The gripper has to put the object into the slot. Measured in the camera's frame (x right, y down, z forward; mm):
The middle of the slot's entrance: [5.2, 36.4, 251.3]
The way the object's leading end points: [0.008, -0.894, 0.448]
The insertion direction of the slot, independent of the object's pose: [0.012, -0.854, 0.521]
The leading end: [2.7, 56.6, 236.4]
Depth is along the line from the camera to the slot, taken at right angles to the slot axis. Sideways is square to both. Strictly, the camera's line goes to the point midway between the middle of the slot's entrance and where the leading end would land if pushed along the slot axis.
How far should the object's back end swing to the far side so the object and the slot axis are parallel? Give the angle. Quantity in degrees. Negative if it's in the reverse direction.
-4.7
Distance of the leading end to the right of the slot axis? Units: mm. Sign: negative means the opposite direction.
-2.2
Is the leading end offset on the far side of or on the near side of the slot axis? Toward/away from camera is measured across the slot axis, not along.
Near side
